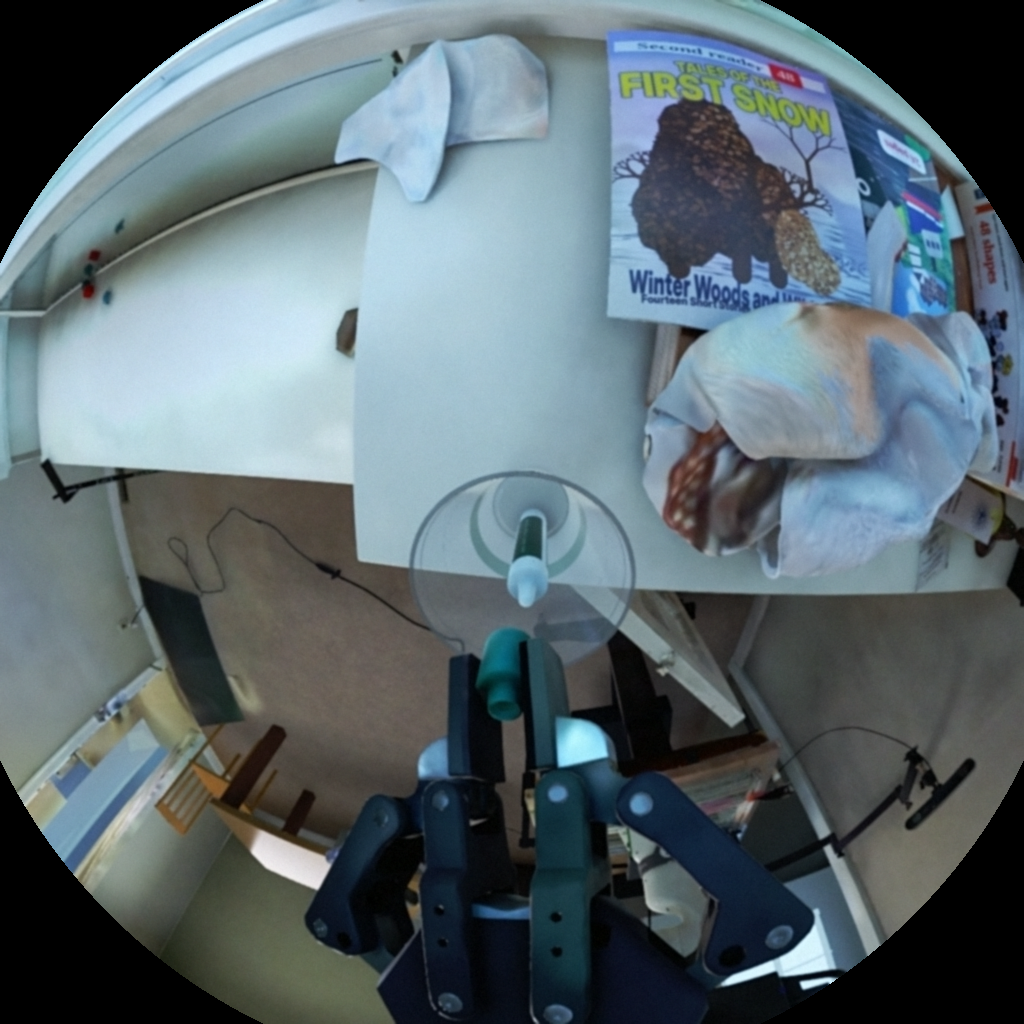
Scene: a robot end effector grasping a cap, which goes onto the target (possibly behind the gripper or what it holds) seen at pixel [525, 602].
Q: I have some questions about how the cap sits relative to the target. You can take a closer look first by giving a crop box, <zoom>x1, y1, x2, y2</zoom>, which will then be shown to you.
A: <zoom>440, 590, 610, 760</zoom>
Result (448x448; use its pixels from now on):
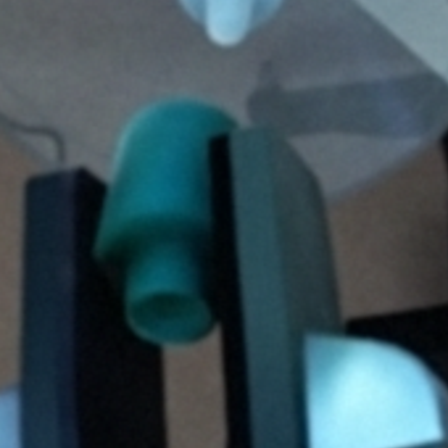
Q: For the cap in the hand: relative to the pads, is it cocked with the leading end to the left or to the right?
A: Left
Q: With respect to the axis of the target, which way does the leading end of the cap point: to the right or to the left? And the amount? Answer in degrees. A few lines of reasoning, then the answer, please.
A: Leading end at (187, 152)
20 mm back along its center line: (176, 267)
If it were straight, that would be at (172, 258)
The difference has a component of 4.6 px to the right
At about 9.06 px/mm, that's 4.6 / 9.06 = 0.5 mm
Its back end leans asin(0.5 / 20) = 1° that way, so its leading end points to the left
Answer: Left, 1°
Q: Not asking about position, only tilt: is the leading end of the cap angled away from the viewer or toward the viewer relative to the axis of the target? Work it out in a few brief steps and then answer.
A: If it were straight, the cap would be seen about 38° from end-on
It's seen about 42° from end-on
Its back end leans 42 - 38 = 4° away from the viewer, so its leading end points toward the viewer
Answer: Toward
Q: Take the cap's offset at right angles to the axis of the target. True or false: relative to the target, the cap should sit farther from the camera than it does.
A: True
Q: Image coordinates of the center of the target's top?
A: (226, 33)
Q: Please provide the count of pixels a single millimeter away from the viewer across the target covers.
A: 5.5
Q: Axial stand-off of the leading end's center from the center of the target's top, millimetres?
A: 33.2 mm
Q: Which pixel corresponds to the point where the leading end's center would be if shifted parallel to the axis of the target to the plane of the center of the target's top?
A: (205, 22)
